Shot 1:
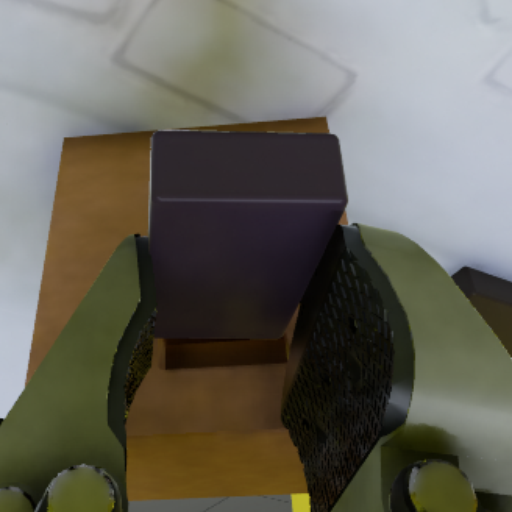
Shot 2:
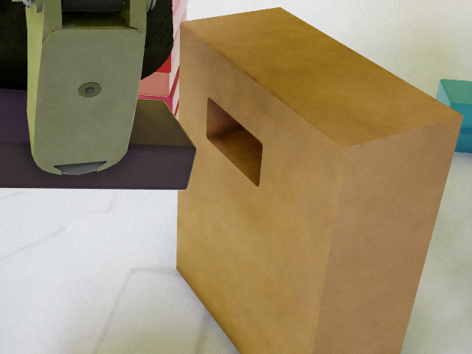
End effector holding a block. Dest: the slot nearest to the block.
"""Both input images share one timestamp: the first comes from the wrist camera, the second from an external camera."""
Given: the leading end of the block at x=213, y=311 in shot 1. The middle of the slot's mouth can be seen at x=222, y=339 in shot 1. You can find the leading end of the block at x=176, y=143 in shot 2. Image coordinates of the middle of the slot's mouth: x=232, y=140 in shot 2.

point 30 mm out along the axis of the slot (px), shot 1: x=212, y=263
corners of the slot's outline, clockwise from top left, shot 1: x=158, y=317, x=284, y=309, x=290, y=362, x=157, y=370
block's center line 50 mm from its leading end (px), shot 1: x=241, y=196
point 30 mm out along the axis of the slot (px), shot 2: x=134, y=164
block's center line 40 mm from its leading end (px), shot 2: x=23, y=136
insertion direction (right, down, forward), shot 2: [0.86, -0.23, 0.45]
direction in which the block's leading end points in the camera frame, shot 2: [0.90, 0.02, 0.43]
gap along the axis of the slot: 18.0 mm
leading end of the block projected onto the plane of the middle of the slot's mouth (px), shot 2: x=234, y=129
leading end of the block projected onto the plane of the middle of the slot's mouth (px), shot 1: x=219, y=354
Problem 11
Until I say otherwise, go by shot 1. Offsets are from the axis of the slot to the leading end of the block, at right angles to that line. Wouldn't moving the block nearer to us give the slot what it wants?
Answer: No
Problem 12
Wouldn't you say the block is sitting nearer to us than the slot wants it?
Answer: Yes
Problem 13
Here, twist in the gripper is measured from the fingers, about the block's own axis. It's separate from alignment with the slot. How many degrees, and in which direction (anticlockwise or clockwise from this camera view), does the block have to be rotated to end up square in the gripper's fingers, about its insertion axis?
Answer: 2°, clockwise
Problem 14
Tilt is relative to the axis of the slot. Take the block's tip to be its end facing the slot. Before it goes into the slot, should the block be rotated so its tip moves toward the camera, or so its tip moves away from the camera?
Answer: It should be rotated so its tip moves toward the camera.
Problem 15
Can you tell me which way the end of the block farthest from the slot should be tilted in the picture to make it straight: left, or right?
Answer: Left
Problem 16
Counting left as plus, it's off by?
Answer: 1.1 mm
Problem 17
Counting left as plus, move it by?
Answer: -1.1 mm
